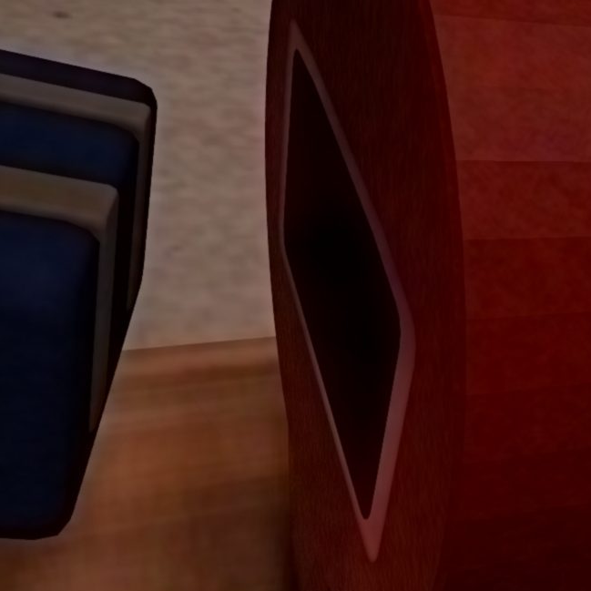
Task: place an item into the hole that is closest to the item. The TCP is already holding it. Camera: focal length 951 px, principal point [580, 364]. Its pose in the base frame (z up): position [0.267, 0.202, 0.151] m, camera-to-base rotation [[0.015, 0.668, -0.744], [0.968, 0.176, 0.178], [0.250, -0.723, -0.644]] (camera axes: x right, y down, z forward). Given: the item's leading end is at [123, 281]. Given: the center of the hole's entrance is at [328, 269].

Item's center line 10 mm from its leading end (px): [27, 267]
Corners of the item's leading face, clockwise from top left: [165, 72], [146, 283], [69, 550], [83, 277]
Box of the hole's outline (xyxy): [282, 32, 405, 534]
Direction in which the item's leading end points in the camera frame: [0.93, 0.13, 0.35]
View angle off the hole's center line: 78°
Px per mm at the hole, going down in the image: 7.9
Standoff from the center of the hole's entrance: 23.8 mm
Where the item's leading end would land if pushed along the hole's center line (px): [328, 273]
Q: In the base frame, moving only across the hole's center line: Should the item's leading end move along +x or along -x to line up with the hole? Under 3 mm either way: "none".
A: none
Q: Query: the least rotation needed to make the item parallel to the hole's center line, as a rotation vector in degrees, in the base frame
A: [5, 2, 13]
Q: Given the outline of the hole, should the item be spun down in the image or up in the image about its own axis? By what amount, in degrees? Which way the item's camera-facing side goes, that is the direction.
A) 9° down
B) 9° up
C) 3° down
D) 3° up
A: A
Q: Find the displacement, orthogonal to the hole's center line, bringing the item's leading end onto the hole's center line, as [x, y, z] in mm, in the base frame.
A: [-0.2, -0.1, 0.5]
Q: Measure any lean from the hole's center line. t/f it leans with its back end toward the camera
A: false
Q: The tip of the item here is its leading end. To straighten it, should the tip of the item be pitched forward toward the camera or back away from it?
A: The tip should be pitched back away from the camera.
